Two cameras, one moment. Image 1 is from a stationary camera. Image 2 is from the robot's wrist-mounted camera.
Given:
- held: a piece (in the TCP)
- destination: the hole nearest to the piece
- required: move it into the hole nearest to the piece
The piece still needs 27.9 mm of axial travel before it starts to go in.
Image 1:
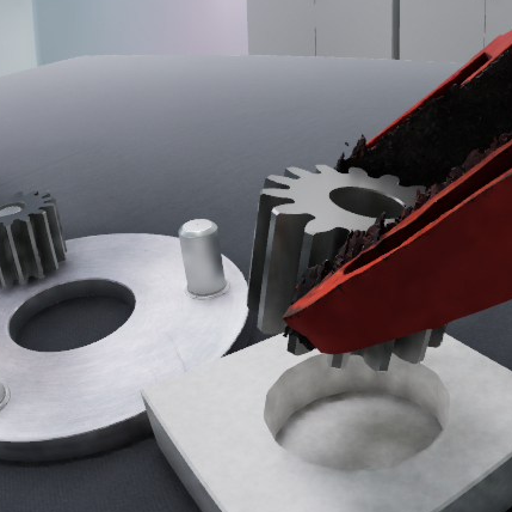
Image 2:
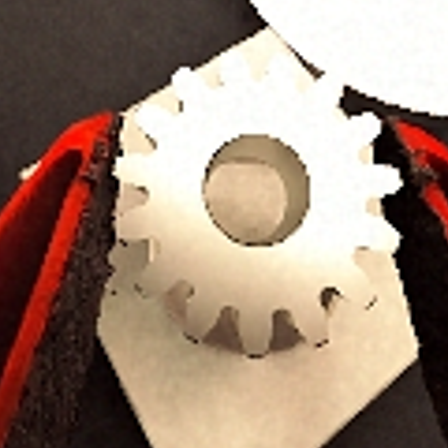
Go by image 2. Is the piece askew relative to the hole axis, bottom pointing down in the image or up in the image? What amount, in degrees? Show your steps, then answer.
Bottom at (245, 198)
20 mm back along its center line: (254, 190)
If it were straight, that would be at (252, 161)
The difference has a component of 28.5 px down in the image
At about 6.46 px/mm, that's 28.5 / 6.46 = 4.4 mm
Its rear end leans asin(4.4 / 20) = 13° that way, so its bottom points up in the image
Final answer: up, 13 degrees
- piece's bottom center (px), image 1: (346, 311)
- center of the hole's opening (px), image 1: (356, 402)
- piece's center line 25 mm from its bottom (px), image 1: (368, 203)
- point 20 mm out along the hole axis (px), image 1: (351, 335)
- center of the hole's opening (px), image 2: (249, 237)
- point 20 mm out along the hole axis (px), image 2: (255, 214)
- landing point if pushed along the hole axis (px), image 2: (238, 233)
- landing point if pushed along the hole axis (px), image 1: (353, 409)
